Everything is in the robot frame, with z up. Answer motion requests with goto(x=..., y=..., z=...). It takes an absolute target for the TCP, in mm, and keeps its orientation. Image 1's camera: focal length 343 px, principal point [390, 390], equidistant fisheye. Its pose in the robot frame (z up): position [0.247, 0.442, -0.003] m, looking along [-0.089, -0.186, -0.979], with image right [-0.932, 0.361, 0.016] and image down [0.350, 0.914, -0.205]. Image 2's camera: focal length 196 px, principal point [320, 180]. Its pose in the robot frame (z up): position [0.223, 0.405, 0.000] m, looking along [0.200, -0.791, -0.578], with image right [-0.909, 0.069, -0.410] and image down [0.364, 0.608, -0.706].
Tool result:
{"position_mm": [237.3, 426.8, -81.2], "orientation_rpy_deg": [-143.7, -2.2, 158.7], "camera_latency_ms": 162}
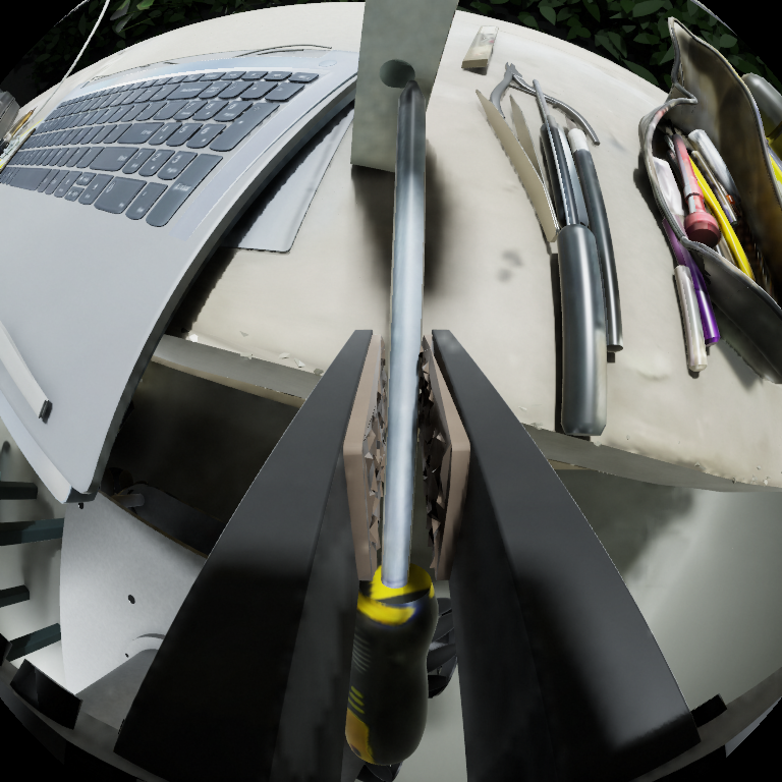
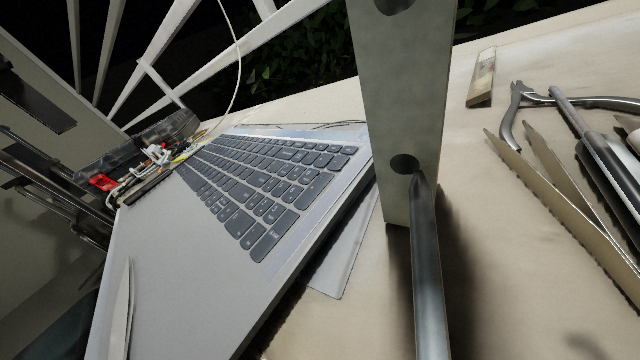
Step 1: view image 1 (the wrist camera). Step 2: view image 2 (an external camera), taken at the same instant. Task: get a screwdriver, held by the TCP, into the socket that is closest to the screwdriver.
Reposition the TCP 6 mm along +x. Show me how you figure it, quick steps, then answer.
Now at [237.3, 426.8, -81.2]
Move by [6.0, 0.0, 0.0]
x: 237.3 + 6.0 = 243.3
y: 426.8 + 0.0 = 426.8
z: -81.2 + 0.0 = -81.2
Answer: goto(x=243.3, y=426.8, z=-81.2)
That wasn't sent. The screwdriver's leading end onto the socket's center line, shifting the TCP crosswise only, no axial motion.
goto(x=241.3, y=424.3, z=-79.7)
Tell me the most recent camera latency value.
162 ms
